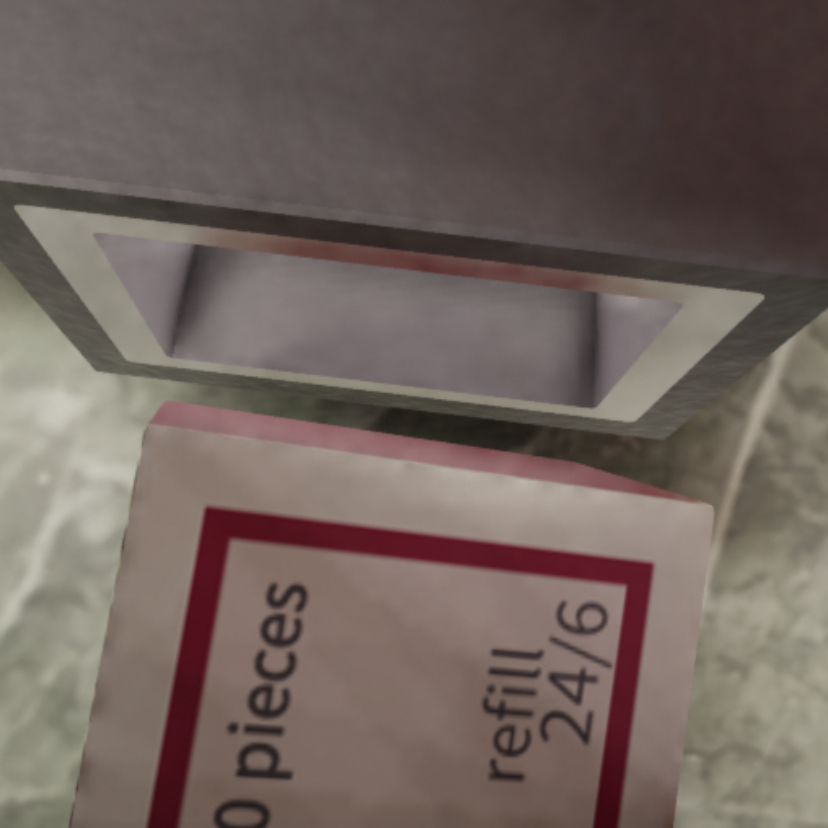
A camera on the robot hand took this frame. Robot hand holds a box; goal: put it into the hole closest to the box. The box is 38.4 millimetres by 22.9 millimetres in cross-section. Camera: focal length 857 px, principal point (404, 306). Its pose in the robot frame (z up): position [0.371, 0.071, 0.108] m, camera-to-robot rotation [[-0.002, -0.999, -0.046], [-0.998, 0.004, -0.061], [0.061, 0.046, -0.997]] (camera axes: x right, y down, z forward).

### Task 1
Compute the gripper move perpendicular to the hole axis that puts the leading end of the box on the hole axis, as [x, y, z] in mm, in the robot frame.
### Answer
[1.2, 3.1, 1.3]
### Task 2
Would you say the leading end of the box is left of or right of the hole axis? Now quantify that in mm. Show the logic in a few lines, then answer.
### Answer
Leading end at (411, 446), hole at (383, 334)
Gap along the axis ≈ 8.2 mm
Pushed straight in, it lands at (422, 347)
Its miss has a component of 39.7 px right
Scale that way ≈ 12.55 px/mm
Offset = 39.7 / 12.55 = 3.2 mm
Answer: Right, 3.2 mm
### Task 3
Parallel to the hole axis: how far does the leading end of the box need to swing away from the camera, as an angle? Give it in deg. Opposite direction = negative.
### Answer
19
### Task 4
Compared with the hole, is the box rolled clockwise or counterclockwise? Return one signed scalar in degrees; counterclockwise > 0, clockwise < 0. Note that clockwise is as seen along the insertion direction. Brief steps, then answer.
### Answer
Across its leading end, its midline runs from (155, 408) to (636, 480)
Matched to the hole, that would run from (165, 405) to (659, 488)
So it's rolled about 13° clockwise
Answer: -13
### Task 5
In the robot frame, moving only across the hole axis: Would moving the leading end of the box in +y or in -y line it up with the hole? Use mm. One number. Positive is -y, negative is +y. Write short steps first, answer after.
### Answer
Move right ≈ -3.2 mm, along [-0.12, -0.99, 0.07]
Move away from the camera ≈ -1.7 mm, along [-0.44, -0.01, -0.90]
y: -3.2 × -0.99 + -1.7 × -0.01 = 3.2 mm
Answer: -3.2
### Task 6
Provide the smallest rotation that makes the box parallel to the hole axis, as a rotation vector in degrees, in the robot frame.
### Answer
[3, 19, 1]
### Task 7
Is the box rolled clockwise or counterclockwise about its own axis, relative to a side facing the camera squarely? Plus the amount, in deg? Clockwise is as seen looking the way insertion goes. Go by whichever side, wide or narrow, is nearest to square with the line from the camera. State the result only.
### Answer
Clockwise, 15 deg
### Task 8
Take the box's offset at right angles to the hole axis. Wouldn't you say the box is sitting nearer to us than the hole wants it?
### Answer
No
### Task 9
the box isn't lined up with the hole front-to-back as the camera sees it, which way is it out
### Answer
back, away from the camera
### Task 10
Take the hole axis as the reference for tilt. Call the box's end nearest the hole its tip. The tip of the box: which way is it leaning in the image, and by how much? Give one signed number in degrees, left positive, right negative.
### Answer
-3°
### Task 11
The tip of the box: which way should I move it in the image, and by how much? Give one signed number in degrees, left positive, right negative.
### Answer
3°
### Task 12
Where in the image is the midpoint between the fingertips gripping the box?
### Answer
(362, 814)
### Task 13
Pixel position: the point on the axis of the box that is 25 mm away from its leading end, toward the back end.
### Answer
(356, 782)
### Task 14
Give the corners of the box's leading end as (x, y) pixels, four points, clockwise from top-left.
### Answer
(162, 399), (577, 461), (718, 505), (144, 422)
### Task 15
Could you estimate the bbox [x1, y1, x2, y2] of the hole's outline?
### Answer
[90, 231, 685, 409]
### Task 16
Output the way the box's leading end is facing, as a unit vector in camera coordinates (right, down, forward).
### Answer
[0.16, -0.98, 0.08]
